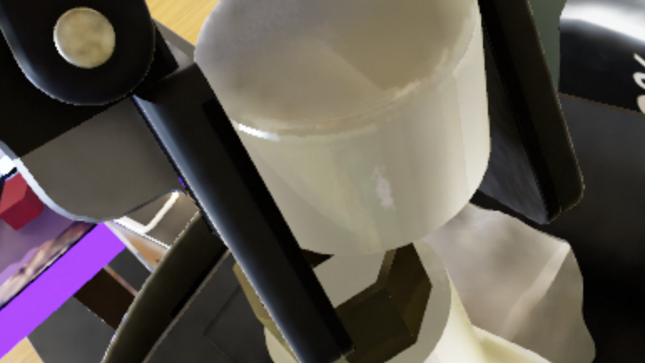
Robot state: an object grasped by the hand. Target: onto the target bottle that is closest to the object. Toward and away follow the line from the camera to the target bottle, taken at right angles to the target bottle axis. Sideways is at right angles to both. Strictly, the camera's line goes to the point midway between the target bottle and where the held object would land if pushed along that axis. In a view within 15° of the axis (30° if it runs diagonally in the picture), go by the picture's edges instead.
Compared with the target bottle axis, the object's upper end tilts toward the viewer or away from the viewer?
toward
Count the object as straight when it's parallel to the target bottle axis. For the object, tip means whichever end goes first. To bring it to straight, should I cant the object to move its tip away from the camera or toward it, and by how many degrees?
Tip toward the camera, 3.3°
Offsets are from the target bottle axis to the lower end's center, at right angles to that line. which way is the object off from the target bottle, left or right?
right
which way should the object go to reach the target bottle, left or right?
left
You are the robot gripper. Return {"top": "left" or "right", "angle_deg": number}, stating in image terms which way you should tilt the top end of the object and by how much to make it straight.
{"top": "left", "angle_deg": 6.9}
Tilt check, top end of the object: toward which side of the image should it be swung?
Left
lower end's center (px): (362, 150)
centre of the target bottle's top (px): (315, 246)
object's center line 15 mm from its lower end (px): (338, 58)
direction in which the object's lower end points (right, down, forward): [0.19, 0.53, 0.82]
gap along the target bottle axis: 1.33 cm
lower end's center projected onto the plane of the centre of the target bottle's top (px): (392, 212)
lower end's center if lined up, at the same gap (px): (278, 189)
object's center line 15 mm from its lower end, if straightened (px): (320, 61)
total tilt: 7.7 degrees
